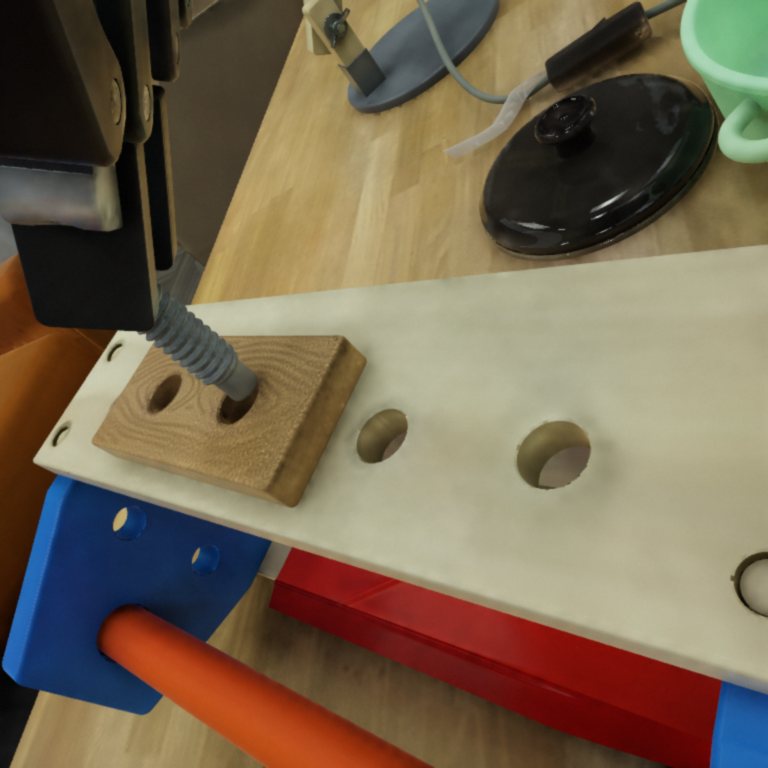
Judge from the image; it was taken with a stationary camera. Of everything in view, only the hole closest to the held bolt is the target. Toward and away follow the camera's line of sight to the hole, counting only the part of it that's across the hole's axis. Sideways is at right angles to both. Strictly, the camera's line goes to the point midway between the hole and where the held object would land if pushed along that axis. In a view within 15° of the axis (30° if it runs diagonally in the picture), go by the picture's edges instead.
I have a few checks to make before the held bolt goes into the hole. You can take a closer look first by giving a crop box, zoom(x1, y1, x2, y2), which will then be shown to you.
zoom(130, 290, 330, 490)
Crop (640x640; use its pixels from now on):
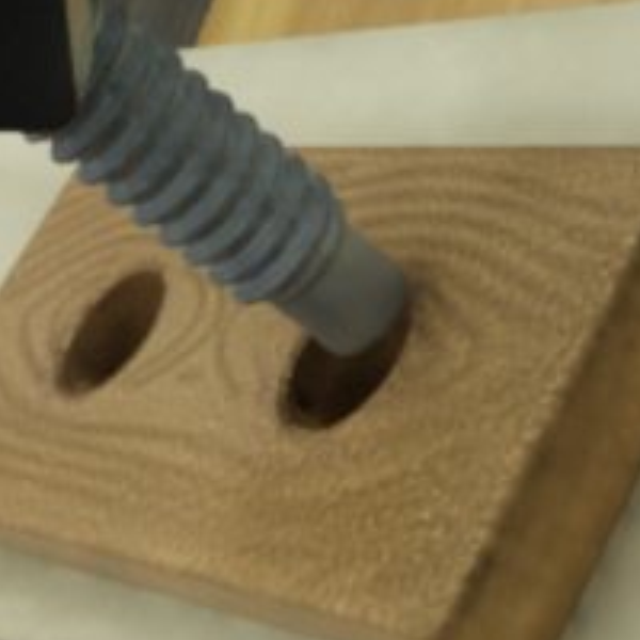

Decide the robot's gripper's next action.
Swing the held bolt's tail end 4° to the near side, pivoting on its leading end. Move the held bolt 4 mm toward the bottom of the picture. Then push it straight in.

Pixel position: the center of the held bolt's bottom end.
(373, 314)

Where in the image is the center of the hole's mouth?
(343, 354)

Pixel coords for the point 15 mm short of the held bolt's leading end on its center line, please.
(228, 197)

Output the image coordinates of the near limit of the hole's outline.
(379, 381)

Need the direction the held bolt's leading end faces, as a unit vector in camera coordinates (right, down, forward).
[0.58, 0.57, 0.58]

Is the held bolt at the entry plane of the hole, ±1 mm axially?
yes

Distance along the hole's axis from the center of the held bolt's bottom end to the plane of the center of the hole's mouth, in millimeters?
1 mm

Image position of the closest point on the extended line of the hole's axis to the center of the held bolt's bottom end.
(337, 349)

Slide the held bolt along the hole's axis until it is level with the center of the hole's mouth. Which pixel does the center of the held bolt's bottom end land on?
(379, 319)

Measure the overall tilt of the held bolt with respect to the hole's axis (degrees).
4
